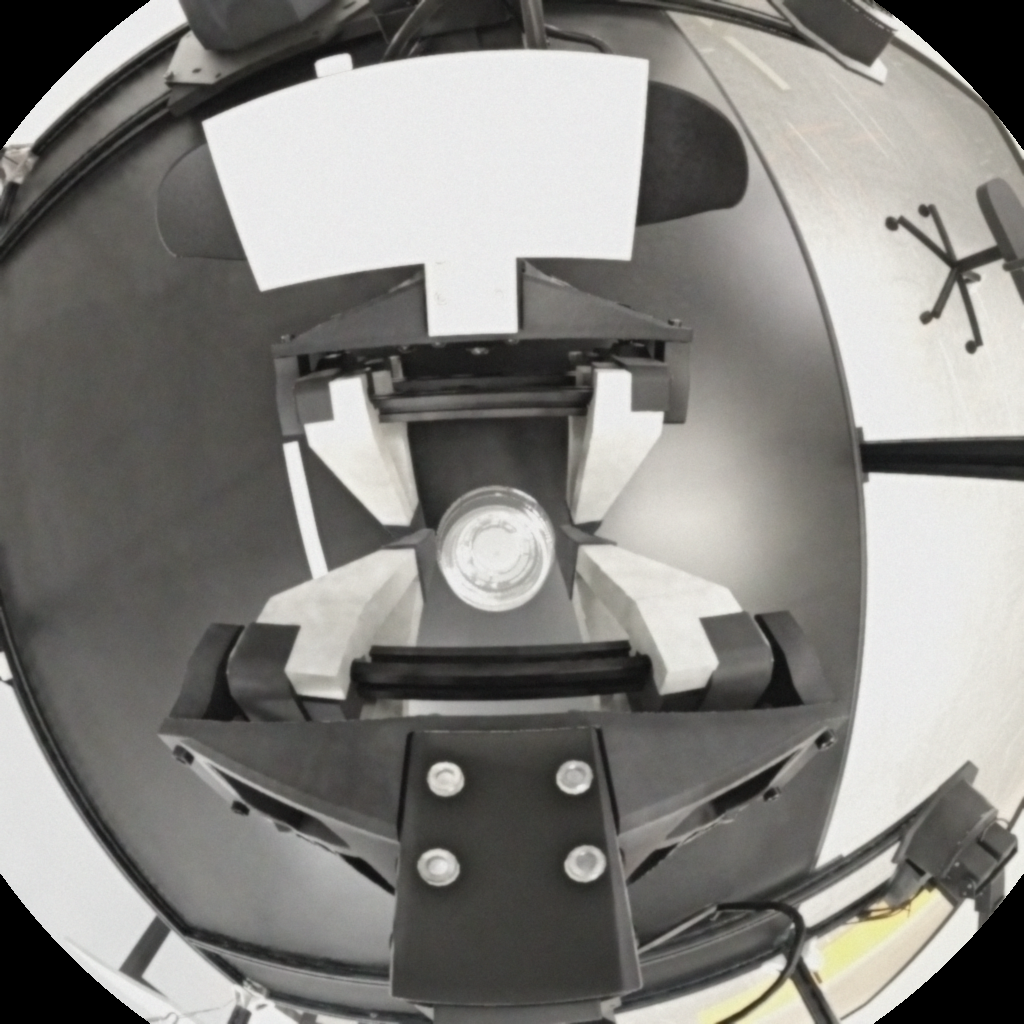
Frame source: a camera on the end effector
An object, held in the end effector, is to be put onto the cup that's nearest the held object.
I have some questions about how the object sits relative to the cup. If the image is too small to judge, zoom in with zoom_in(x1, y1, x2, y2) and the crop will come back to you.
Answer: zoom_in(380, 400, 610, 630)
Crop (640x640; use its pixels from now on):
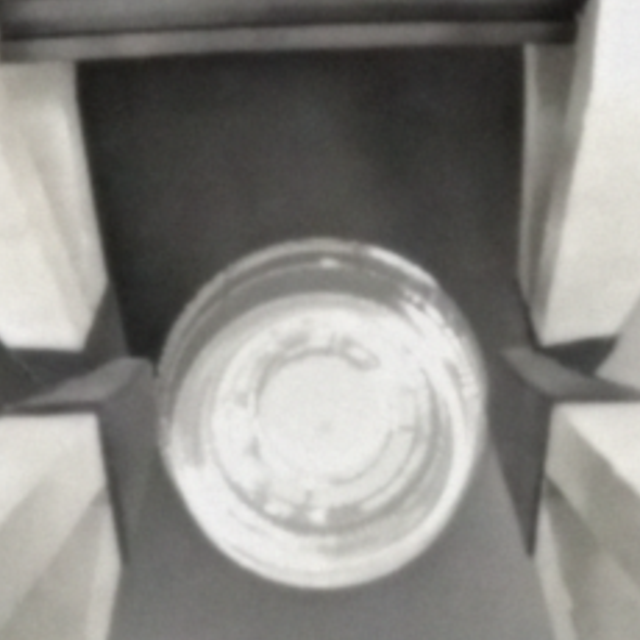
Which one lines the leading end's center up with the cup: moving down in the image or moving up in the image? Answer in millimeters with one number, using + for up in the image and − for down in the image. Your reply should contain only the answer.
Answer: -5.9
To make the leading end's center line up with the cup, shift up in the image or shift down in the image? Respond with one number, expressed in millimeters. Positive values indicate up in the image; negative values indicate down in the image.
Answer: -5.9
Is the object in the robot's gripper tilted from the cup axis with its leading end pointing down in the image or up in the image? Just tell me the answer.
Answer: Up
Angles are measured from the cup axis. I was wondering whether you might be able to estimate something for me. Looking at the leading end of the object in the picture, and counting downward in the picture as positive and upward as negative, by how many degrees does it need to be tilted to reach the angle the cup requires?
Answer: +4°
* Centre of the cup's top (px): (321, 445)
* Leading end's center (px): (322, 410)
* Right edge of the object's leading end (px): (492, 408)
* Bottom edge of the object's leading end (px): (323, 570)
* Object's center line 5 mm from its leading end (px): (322, 419)
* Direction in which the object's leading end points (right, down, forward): [-0.04, -0.17, 0.99]
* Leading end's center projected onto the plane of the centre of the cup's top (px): (322, 405)
